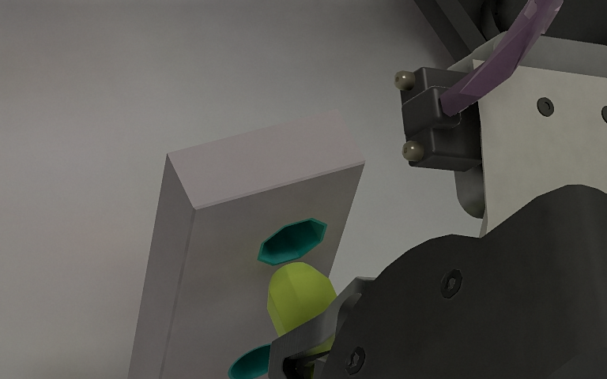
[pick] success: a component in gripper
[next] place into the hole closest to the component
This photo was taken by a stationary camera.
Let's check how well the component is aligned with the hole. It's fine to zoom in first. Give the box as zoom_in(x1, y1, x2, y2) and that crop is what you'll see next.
zoom_in(190, 180, 340, 330)
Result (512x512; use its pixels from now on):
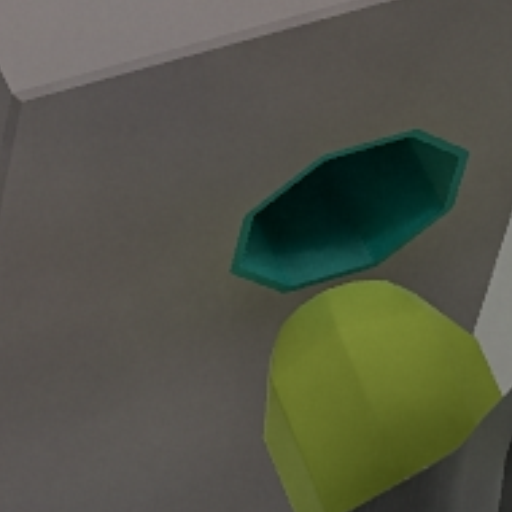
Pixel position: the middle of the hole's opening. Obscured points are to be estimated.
(349, 212)
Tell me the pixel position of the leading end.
(344, 329)
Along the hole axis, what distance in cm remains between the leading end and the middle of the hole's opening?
0.49 cm
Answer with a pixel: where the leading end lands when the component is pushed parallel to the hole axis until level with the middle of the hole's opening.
(321, 284)
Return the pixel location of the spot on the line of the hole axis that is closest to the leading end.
(373, 258)
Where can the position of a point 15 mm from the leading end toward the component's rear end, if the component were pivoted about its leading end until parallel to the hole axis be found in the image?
(416, 471)
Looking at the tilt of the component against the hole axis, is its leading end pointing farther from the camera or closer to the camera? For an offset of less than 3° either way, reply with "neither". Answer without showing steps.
Farther
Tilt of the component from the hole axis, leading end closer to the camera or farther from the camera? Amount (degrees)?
Farther, 11°
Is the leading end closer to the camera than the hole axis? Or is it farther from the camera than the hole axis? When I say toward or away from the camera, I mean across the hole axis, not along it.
Farther
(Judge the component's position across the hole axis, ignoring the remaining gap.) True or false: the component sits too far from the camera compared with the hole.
True
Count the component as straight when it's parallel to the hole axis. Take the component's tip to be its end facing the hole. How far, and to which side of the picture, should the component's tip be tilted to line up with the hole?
3° to the left
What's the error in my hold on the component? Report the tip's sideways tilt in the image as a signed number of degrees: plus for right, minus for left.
3°
